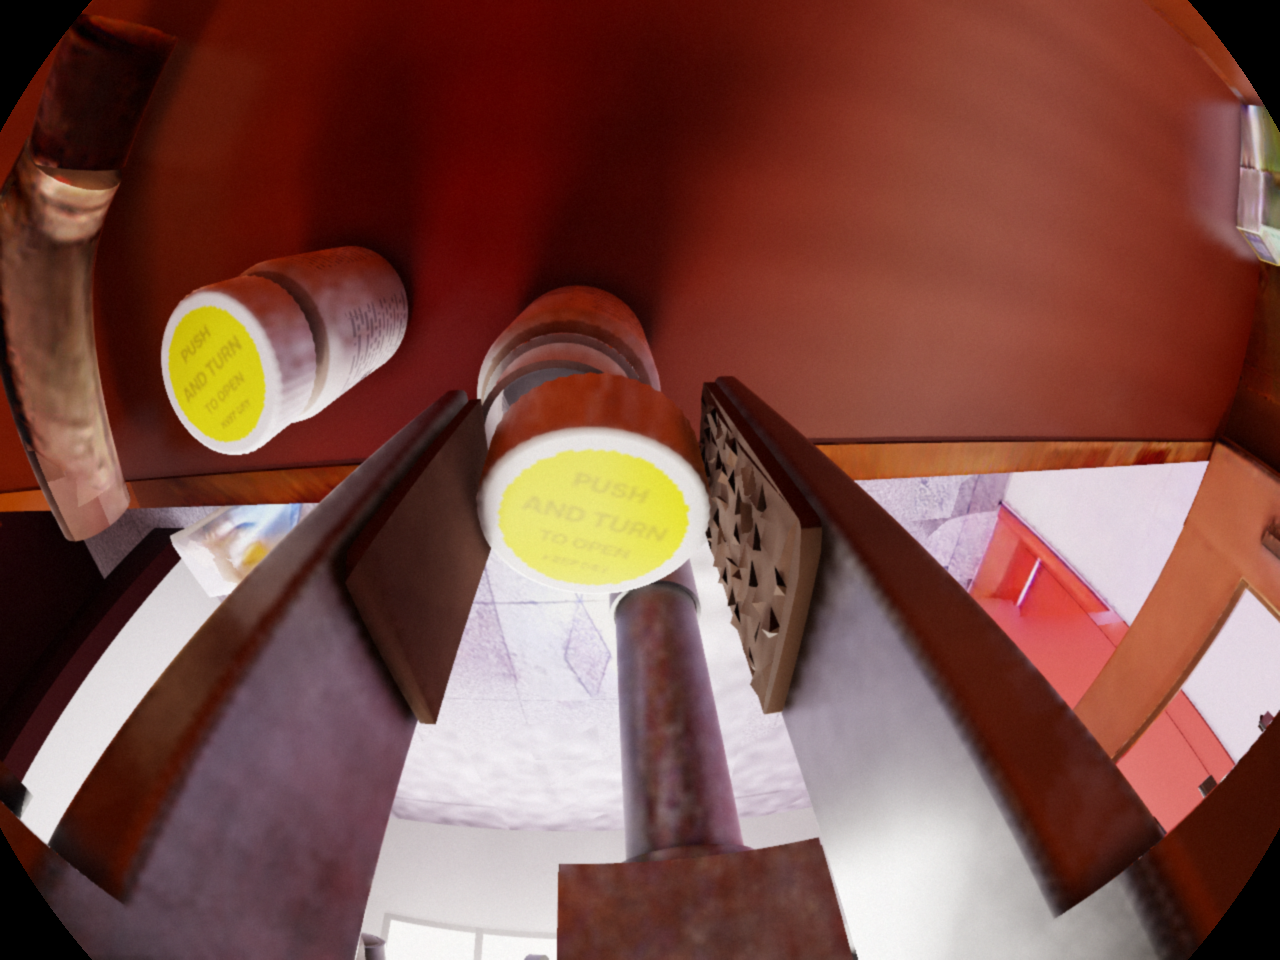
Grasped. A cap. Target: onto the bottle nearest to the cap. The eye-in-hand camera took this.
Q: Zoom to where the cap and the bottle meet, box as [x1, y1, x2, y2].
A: [330, 300, 700, 670]
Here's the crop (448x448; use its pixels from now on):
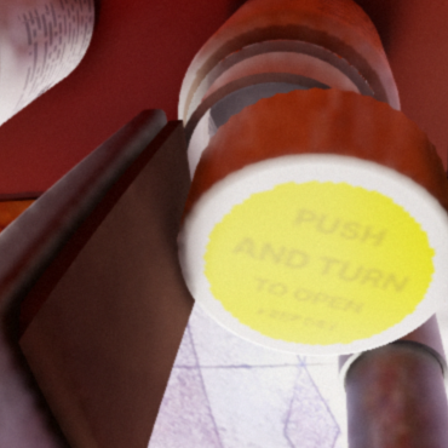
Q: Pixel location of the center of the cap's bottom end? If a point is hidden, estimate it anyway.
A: (320, 201)
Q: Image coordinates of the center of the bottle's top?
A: (277, 172)
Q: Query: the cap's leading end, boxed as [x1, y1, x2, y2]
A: [193, 88, 447, 288]
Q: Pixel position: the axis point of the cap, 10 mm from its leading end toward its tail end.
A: (319, 247)
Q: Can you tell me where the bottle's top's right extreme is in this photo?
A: (379, 184)
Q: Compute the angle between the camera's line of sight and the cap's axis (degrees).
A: 38
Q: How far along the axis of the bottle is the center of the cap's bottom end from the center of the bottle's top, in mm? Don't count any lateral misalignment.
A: 4 mm
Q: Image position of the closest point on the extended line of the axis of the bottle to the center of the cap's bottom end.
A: (275, 182)
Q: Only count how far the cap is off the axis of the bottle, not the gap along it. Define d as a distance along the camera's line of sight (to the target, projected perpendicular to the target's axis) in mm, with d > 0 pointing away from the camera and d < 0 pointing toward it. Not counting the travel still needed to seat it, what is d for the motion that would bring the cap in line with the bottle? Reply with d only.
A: -2
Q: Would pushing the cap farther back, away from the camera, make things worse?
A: Yes
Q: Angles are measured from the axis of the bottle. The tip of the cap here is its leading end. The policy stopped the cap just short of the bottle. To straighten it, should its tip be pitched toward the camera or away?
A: Its tip should be pitched away from the camera.
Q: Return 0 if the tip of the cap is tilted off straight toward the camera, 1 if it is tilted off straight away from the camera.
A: 0
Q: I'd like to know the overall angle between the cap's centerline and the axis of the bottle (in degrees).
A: 11
